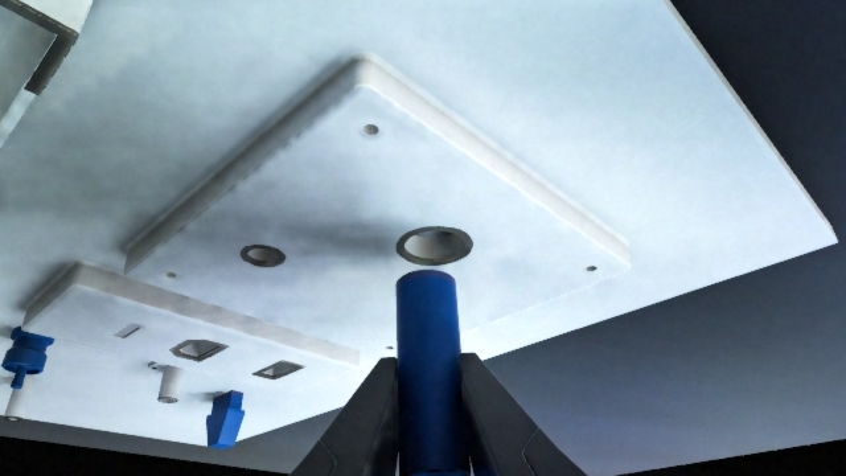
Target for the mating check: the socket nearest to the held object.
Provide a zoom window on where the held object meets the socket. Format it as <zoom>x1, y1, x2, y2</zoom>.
<zoom>240, 36, 680, 476</zoom>
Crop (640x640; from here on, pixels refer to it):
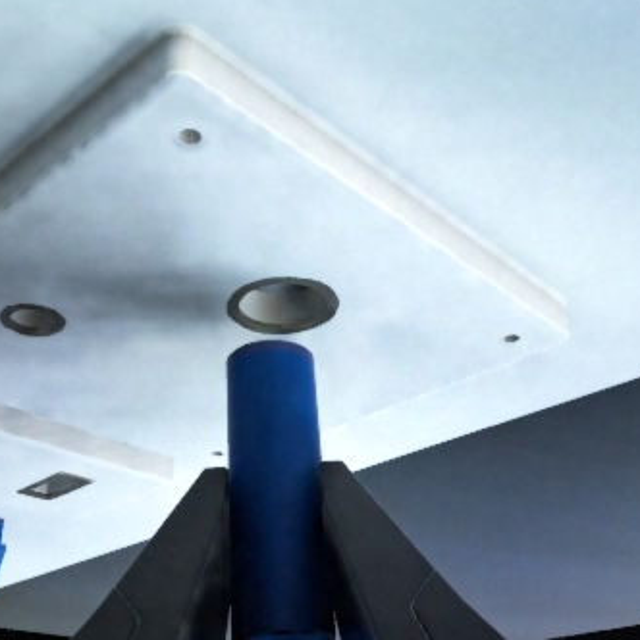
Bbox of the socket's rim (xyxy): [239, 283, 327, 327]
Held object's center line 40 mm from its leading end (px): (281, 582)

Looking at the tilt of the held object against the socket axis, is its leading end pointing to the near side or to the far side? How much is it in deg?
Far side, 1 degree
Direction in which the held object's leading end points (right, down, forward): [-0.04, -0.84, 0.53]

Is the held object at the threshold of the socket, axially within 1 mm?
No
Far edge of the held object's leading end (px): (271, 379)

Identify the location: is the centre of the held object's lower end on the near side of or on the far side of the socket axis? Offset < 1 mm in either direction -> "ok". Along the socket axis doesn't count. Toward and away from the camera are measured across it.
Near side

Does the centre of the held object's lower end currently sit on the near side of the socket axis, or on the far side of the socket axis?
Near side
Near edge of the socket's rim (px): (282, 283)
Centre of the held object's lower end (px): (270, 359)
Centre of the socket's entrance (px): (282, 306)

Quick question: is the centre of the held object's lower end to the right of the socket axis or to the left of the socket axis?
Left

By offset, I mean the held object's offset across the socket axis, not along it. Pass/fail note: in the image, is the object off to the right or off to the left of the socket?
Off to the left
